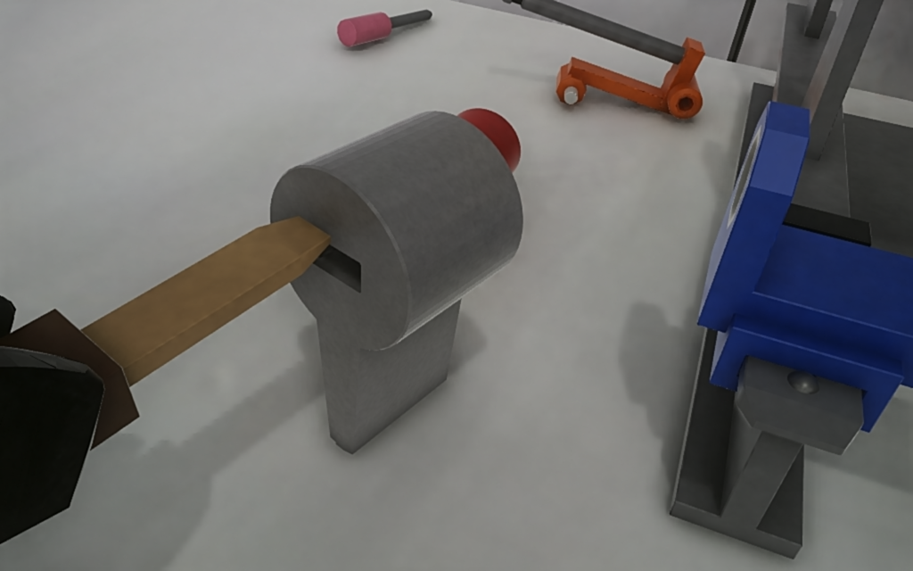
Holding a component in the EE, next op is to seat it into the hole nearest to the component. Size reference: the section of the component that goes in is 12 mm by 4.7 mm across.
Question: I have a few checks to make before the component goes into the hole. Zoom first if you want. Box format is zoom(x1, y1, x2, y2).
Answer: zoom(80, 90, 420, 430)
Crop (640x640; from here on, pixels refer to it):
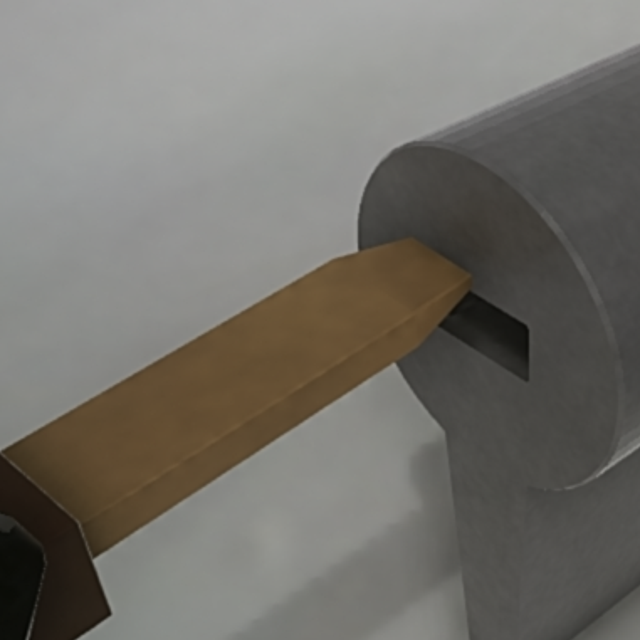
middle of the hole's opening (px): (479, 325)
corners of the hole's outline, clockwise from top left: (431, 267), (529, 326), (529, 384), (433, 323)
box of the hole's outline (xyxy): [431, 267, 529, 384]
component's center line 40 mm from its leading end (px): (92, 476)
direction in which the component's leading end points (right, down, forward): [0.63, -0.50, 0.59]
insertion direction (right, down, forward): [0.64, -0.43, 0.64]
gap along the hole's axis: 2.2 mm
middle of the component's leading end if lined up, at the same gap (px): (464, 333)
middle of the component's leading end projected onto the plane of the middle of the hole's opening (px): (459, 252)
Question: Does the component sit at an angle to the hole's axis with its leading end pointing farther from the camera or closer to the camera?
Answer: closer
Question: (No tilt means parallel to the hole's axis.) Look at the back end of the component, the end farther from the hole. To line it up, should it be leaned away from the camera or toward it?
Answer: Toward it
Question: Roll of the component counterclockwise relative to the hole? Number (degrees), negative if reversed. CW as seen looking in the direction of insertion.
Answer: -2.8
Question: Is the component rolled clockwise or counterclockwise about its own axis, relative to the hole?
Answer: clockwise
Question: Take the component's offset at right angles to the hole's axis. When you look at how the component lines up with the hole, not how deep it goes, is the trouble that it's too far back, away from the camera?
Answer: No
